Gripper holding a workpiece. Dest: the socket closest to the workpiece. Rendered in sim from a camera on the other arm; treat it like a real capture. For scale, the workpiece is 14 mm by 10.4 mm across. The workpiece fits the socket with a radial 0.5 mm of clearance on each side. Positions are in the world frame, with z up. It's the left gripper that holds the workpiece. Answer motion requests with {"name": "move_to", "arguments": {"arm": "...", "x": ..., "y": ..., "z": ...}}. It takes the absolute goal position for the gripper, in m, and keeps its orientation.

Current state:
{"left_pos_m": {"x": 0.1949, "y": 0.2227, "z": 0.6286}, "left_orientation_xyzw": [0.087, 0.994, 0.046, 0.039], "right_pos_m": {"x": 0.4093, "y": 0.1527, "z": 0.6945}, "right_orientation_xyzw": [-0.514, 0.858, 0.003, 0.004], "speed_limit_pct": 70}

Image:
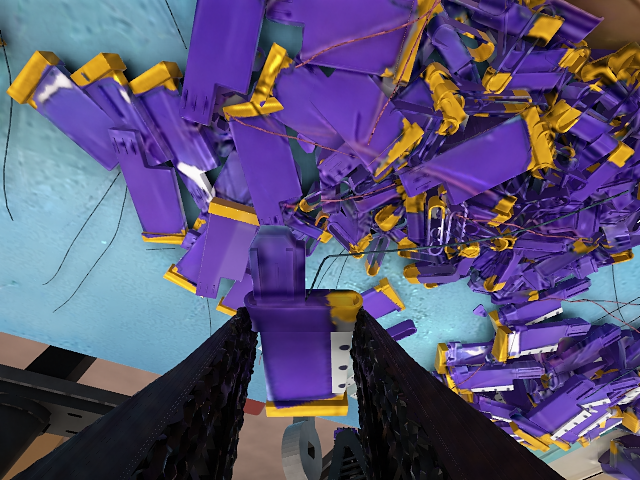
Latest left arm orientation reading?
[0.087, 0.994, 0.046, 0.039]
